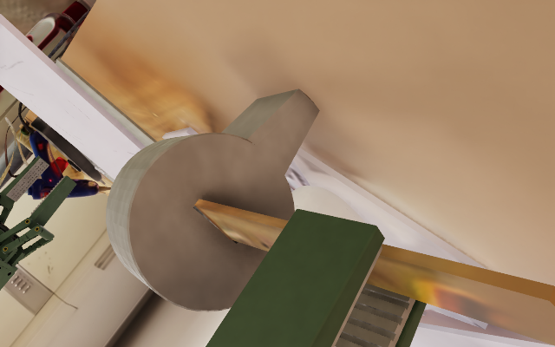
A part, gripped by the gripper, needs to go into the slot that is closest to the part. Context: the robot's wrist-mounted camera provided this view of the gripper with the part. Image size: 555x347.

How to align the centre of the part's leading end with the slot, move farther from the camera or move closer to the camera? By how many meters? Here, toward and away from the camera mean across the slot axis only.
Farther, 0.0038 m

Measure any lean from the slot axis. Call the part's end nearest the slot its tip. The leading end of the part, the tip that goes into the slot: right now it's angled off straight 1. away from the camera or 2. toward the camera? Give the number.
2

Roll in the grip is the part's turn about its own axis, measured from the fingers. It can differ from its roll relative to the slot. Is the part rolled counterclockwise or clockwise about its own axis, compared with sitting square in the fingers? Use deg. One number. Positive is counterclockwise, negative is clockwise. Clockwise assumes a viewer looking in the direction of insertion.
-0.4

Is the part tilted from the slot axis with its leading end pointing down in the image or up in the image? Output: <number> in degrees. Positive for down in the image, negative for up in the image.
-0.8

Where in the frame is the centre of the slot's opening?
(218,222)

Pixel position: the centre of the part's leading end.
(213,219)

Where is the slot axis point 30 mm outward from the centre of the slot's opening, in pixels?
(258,232)

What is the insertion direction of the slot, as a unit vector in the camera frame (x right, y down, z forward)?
[-0.47, -0.02, 0.88]

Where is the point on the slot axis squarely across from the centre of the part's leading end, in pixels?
(223,223)

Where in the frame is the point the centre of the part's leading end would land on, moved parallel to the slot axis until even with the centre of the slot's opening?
(208,217)

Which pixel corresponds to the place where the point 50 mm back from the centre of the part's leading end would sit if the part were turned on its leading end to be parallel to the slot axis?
(290,239)

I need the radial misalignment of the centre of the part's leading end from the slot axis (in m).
0.0039 m
